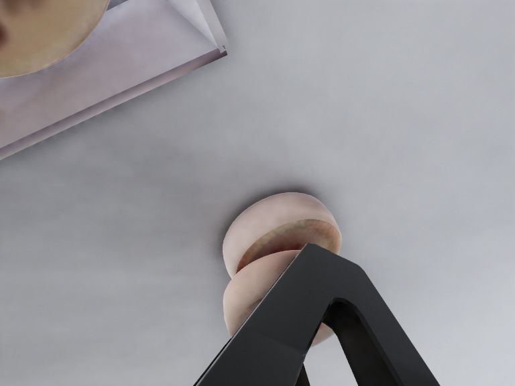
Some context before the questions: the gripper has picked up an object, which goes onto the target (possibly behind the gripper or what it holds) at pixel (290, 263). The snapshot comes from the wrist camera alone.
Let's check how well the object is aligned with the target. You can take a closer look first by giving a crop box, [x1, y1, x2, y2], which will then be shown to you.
[130, 136, 380, 386]
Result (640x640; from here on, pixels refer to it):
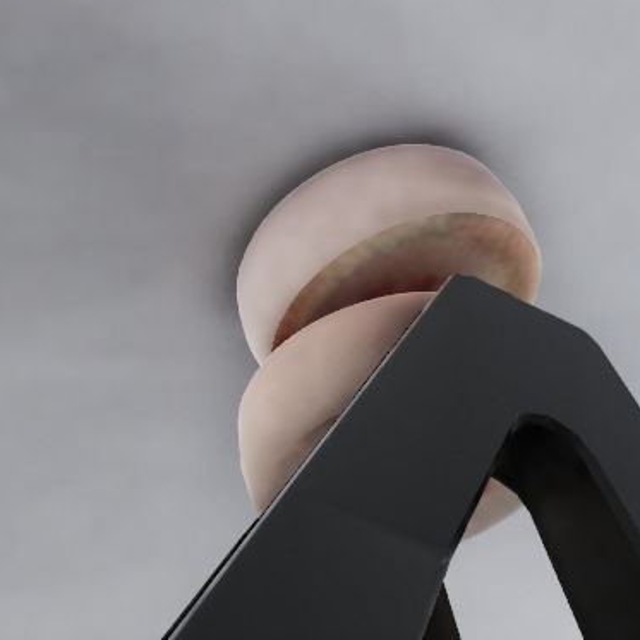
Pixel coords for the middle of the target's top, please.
(411, 326)
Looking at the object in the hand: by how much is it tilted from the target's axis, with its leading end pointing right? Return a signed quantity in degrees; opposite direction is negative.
8
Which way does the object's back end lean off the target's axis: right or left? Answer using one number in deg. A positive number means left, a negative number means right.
8
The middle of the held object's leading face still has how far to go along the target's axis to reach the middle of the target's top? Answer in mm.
3.0 mm
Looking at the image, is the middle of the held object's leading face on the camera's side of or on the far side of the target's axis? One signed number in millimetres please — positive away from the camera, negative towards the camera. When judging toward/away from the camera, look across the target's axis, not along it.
1.5
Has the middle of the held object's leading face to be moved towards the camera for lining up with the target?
yes
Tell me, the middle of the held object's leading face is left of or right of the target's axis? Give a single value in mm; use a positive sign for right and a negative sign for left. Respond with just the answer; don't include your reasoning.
-4.1
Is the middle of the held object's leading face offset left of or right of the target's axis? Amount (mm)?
4.1 mm left
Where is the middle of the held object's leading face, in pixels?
(386, 383)
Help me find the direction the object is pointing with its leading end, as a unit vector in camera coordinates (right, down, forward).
[-0.21, -0.68, 0.70]
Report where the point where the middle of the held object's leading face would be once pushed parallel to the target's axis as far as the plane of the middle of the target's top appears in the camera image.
(373, 358)
